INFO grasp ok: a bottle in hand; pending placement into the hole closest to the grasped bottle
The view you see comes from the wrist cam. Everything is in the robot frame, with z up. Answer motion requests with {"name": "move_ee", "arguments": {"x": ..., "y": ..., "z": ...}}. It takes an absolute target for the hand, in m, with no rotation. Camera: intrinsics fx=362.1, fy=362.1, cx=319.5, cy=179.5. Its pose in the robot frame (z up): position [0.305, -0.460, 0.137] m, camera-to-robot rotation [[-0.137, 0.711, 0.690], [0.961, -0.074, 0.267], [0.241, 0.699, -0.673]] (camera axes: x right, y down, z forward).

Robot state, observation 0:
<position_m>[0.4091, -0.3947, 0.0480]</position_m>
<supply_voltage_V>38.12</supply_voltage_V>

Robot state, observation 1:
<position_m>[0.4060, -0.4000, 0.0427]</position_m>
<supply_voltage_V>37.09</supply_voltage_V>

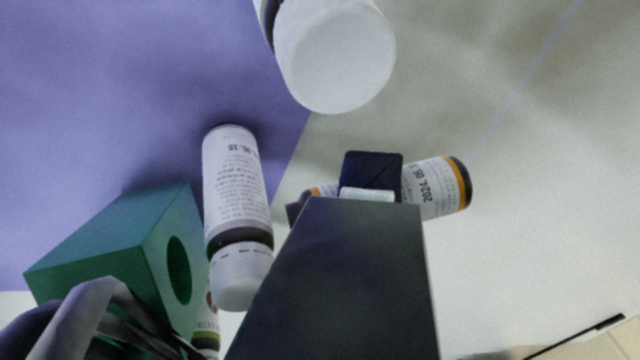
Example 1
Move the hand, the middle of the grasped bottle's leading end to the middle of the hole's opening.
{"name": "move_ee", "arguments": {"x": 0.4206, "y": -0.4407, "z": 0.0468}}
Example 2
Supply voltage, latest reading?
37.09 V
